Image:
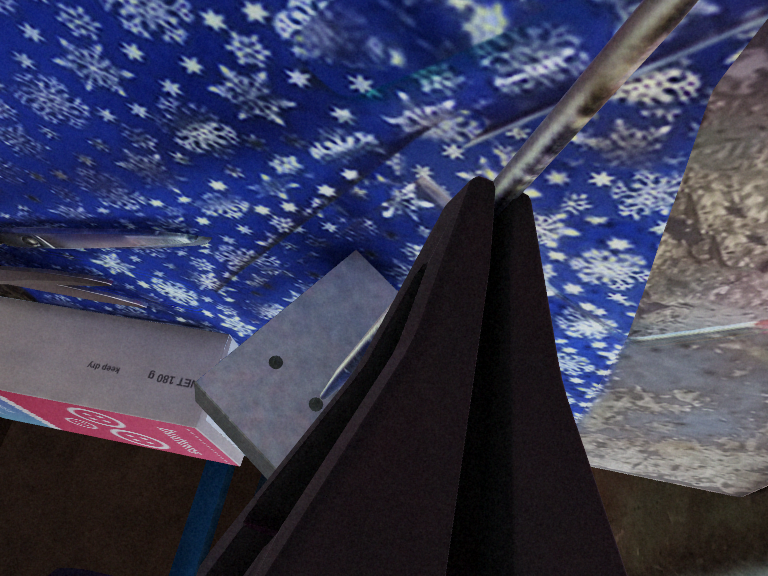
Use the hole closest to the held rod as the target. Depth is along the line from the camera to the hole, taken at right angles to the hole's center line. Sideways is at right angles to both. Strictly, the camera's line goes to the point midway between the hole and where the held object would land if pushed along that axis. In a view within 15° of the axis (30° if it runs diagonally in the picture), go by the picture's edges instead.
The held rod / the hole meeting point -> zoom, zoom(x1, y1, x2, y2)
zoom(260, 350, 360, 450)
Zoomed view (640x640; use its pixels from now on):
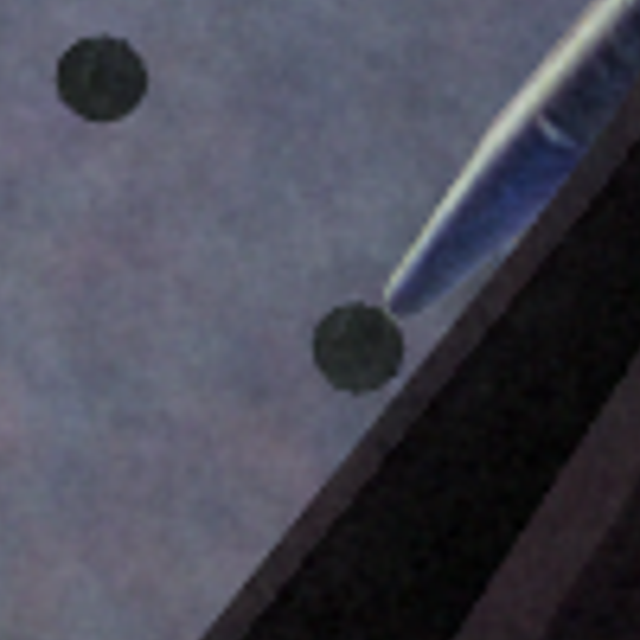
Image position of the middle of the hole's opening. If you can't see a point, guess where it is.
(358, 347)
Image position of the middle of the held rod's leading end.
(401, 305)
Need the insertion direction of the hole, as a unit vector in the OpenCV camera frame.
[-0.23, 0.40, 0.89]
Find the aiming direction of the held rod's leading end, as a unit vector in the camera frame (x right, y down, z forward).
[-0.29, 0.38, 0.88]
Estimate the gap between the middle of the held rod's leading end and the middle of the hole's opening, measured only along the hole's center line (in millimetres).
20.1
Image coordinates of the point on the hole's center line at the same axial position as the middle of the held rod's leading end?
(414, 253)
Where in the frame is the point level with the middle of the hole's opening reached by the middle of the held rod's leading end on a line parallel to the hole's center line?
(346, 396)
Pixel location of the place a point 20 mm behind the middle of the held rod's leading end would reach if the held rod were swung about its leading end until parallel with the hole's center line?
(465, 198)
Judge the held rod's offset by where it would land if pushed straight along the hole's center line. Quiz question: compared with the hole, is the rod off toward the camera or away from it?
Toward it
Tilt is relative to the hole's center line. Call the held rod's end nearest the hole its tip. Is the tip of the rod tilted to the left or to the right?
The tip is tilted to the left.
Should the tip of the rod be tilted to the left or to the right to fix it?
The tip should be tilted to the right.
